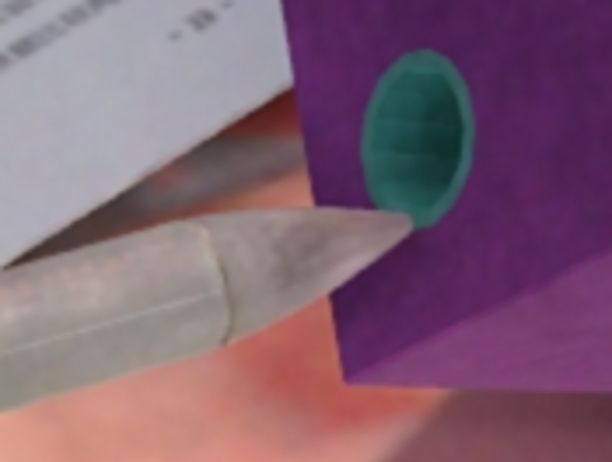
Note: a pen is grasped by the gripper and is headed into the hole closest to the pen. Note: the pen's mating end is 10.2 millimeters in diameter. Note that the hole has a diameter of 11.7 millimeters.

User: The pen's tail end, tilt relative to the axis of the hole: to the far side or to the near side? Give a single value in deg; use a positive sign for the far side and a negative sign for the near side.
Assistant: 13
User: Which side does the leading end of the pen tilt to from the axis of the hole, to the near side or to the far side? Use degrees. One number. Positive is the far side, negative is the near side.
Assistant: -13
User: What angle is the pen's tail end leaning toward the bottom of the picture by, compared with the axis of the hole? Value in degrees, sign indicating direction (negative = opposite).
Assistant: 18
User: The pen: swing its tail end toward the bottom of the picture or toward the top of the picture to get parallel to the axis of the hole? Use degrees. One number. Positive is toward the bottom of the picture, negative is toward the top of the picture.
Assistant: -18
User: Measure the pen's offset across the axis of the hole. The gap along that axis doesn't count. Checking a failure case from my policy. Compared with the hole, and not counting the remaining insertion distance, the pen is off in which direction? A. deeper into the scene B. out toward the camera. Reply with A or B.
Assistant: B
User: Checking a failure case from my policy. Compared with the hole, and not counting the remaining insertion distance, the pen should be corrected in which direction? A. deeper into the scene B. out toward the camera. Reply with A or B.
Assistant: A
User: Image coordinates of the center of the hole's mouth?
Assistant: [416, 140]
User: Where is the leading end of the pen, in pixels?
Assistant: [408, 223]
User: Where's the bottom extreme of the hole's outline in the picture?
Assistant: [410, 214]
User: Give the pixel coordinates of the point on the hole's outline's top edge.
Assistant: [422, 65]
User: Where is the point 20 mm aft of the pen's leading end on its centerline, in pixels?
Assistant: [172, 291]
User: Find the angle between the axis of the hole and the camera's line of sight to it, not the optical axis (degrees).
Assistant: 52
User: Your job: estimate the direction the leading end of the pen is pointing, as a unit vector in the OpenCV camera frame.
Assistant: [0.90, -0.29, 0.33]
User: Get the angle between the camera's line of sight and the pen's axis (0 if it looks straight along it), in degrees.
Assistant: 66
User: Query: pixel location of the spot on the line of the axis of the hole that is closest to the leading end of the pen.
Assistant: [362, 135]
